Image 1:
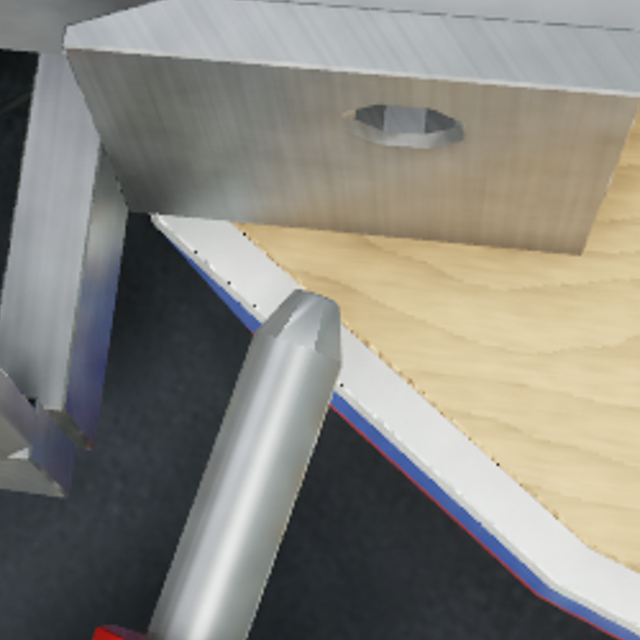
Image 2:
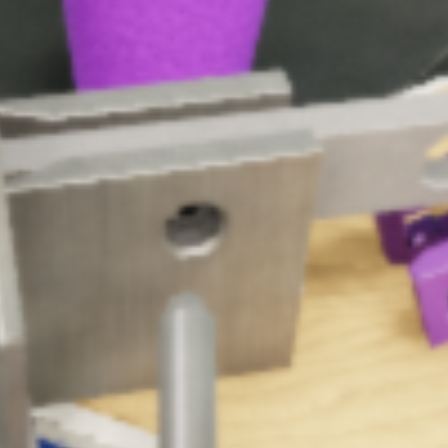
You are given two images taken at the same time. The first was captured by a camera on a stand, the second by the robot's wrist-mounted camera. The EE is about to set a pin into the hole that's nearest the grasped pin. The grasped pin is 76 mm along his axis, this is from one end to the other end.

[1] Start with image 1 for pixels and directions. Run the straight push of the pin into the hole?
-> Not yet. Swing the pin's rear end 12.8 degrees to the right and 6.6 degrees nearer to the camera, pivoting on its leading end. Shift the pin 0.59 cm to the right and 0.24 cm further from the camera. Then slide it straight in.
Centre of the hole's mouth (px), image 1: x=404, y=125
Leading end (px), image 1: x=317, y=296
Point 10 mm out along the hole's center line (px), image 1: x=392, y=230
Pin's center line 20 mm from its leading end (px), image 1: x=241, y=510
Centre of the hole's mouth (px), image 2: x=195, y=229
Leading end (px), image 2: x=186, y=300
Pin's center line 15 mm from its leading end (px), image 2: x=186, y=383
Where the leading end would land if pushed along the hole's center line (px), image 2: x=160, y=222
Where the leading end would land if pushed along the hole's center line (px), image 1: x=339, y=110
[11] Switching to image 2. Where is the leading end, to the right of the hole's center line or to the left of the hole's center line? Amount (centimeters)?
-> Left, 0.49 cm
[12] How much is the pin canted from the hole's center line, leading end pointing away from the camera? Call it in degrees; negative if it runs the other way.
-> -2.1
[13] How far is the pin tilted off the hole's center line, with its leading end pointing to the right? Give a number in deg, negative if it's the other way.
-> 14.2
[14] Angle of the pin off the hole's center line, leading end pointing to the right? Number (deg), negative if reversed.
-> 14.2
